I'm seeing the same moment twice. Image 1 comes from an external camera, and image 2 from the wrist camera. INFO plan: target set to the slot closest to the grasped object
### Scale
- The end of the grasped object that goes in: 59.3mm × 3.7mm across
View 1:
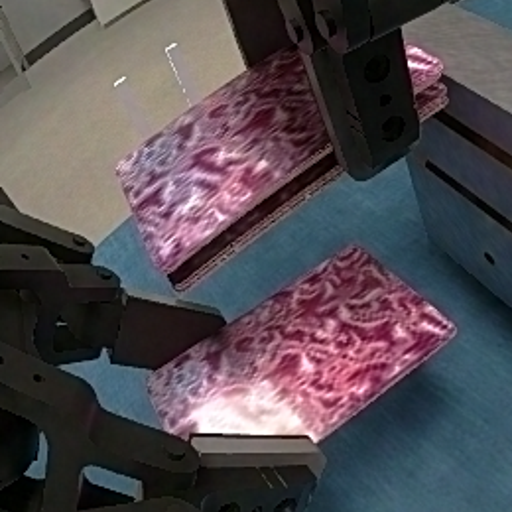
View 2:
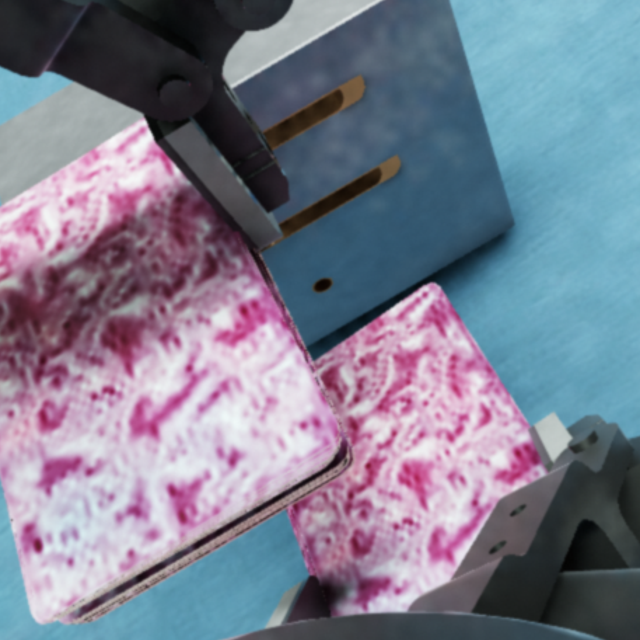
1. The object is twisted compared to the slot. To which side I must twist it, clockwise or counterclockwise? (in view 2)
Clockwise
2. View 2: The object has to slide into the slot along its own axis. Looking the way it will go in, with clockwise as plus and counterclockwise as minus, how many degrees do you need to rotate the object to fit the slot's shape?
+5.2°
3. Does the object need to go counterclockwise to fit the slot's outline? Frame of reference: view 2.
No
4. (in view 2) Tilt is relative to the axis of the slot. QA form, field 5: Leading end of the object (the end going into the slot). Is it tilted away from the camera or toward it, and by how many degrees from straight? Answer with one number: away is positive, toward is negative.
9.4°
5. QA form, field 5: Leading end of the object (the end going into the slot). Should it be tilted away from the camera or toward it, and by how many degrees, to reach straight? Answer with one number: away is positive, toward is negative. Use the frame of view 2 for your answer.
-9.4°
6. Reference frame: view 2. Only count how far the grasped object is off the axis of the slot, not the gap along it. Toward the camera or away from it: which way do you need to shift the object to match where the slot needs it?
Toward
